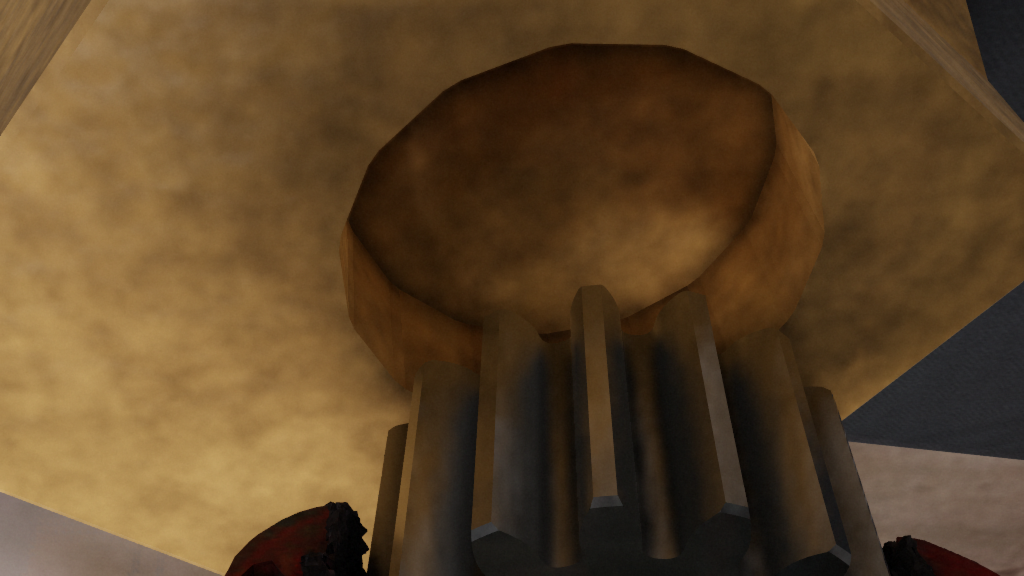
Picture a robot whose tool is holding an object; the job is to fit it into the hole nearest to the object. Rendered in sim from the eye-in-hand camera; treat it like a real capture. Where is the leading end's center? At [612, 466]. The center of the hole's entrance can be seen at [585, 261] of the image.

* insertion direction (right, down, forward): [-0.12, -0.63, 0.77]
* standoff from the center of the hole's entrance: 0.0087 m
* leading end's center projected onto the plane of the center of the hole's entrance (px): [596, 401]

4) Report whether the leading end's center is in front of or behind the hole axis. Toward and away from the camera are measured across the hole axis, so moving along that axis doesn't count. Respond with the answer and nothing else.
behind

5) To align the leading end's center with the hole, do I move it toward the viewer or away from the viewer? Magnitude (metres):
toward, 0.0178 m

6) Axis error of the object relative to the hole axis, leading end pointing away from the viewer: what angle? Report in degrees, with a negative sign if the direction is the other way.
6

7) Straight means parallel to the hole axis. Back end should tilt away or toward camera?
away
